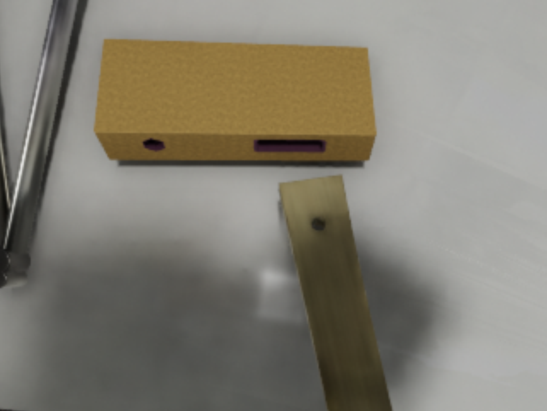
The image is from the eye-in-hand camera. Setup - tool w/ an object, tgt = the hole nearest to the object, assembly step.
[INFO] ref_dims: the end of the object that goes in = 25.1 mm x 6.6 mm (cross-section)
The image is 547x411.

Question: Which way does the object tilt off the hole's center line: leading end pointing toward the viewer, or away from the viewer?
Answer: away
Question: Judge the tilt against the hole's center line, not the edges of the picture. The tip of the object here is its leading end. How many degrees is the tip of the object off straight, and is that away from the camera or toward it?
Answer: 3.9°, away from the camera
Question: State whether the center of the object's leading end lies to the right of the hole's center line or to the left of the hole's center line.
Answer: right
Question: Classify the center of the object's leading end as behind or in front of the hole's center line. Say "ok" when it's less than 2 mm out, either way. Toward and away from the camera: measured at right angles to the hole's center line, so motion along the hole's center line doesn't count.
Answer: in front
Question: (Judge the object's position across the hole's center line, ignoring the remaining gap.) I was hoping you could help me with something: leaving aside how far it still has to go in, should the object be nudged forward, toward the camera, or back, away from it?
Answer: back
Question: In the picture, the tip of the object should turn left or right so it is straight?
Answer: right
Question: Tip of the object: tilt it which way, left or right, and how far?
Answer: 8.1° to the right
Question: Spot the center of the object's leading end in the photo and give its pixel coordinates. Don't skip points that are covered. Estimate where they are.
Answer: (310, 181)
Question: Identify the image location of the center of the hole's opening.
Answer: (290, 146)
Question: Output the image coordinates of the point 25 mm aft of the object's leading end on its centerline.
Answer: (322, 237)
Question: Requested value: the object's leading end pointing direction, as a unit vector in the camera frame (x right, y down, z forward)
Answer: [-0.21, -0.90, 0.39]
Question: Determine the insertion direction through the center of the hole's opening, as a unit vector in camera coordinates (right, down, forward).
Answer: [-0.07, -0.94, 0.34]
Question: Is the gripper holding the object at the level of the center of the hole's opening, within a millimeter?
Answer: no
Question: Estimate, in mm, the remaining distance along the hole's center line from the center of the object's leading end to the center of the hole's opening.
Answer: 18.7 mm
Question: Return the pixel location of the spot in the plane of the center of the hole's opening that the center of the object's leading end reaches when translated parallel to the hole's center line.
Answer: (308, 140)
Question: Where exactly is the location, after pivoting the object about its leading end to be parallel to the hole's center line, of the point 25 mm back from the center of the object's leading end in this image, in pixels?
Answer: (313, 240)
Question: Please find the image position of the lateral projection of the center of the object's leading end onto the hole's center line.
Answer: (291, 186)
